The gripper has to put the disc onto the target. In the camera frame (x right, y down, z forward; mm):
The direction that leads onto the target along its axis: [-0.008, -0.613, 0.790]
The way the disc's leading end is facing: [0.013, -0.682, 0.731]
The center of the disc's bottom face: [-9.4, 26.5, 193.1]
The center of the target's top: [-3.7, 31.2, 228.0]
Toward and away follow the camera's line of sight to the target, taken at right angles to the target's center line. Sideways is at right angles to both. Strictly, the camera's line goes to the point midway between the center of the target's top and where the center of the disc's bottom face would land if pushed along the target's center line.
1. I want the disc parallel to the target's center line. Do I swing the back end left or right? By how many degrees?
1.1 degrees right
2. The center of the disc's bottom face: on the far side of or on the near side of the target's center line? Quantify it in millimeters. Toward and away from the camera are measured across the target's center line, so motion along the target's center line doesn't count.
24.9 mm to the near side
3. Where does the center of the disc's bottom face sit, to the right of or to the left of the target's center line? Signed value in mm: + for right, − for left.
-6.8
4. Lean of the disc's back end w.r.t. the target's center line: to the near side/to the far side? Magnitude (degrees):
5.3 degrees to the far side
